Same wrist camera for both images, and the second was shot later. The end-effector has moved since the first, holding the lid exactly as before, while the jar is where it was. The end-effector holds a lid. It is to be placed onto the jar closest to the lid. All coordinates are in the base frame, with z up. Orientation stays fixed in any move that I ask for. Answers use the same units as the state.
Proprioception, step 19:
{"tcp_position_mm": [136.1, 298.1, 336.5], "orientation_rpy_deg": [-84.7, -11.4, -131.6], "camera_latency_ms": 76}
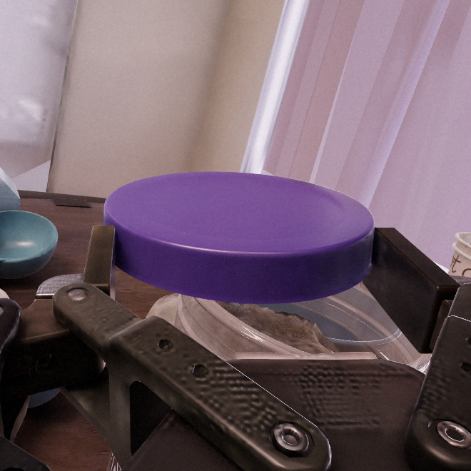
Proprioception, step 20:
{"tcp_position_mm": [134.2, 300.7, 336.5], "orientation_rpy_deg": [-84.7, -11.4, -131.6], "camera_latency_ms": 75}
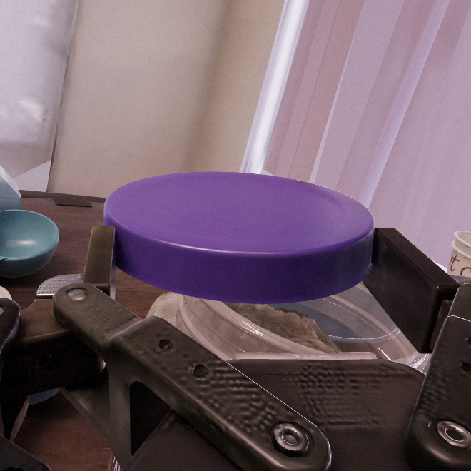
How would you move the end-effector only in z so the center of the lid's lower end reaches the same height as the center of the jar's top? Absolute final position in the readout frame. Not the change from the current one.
[134.2, 300.7, 325.4]
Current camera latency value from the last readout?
75 ms
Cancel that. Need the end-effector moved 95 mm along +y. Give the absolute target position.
[134.2, 395.7, 336.5]
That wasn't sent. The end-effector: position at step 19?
[136.1, 298.1, 336.5]
